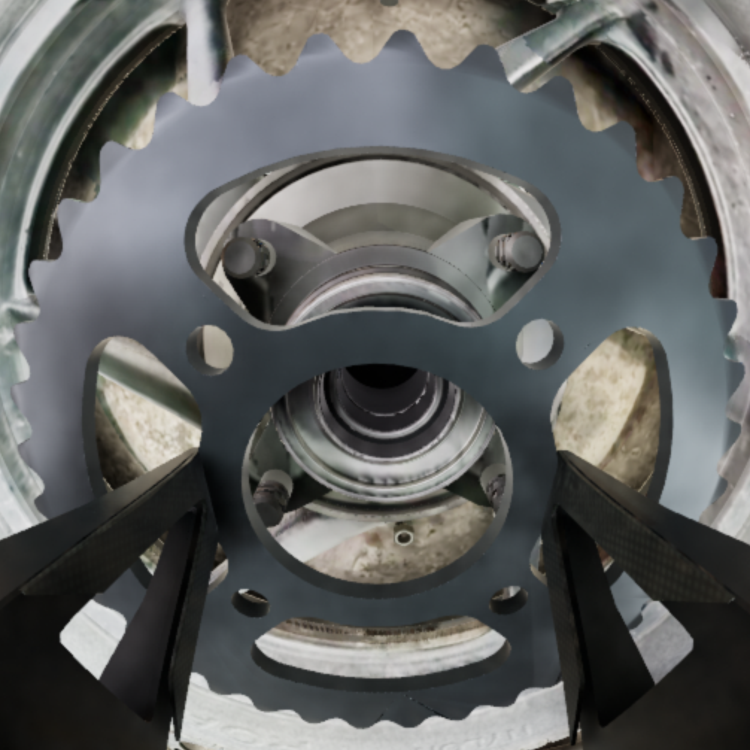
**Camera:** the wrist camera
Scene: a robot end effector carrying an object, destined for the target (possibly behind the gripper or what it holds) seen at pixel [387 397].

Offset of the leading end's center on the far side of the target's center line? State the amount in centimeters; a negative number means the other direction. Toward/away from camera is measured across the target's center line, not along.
1.82
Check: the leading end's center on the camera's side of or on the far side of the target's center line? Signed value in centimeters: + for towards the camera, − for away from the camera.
-1.82
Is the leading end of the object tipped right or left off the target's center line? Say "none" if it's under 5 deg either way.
none
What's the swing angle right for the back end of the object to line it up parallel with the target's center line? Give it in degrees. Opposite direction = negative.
1
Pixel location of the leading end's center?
[377, 485]
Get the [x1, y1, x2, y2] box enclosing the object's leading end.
[23, 41, 732, 718]
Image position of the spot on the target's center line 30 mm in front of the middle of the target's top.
[393, 451]
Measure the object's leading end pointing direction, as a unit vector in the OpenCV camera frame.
[0.01, -0.25, 0.97]
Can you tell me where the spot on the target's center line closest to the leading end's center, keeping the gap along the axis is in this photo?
[388, 408]
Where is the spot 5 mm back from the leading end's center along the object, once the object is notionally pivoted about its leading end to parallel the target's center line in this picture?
[377, 496]
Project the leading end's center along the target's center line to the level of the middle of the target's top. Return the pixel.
[376, 470]
